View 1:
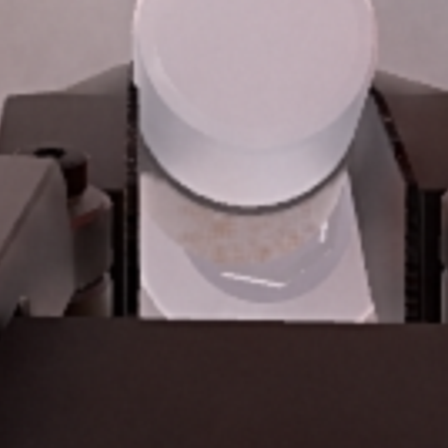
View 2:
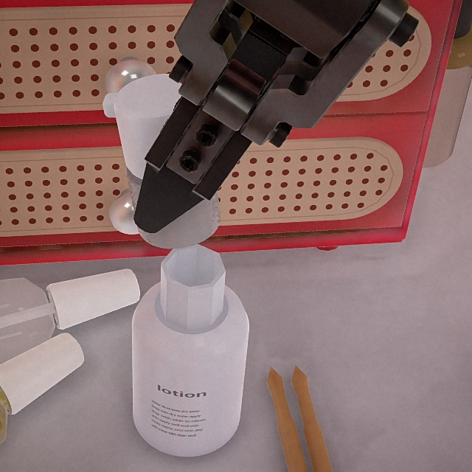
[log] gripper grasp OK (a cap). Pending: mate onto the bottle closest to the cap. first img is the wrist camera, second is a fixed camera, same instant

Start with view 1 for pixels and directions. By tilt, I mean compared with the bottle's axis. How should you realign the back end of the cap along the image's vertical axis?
Tilt it down
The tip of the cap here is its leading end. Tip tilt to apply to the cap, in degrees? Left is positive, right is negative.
-3°
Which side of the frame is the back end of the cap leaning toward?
Right
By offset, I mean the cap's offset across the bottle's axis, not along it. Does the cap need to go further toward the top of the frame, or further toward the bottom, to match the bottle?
Further toward the bottom
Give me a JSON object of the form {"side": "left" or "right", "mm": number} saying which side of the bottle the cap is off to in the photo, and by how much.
{"side": "left", "mm": 3.3}
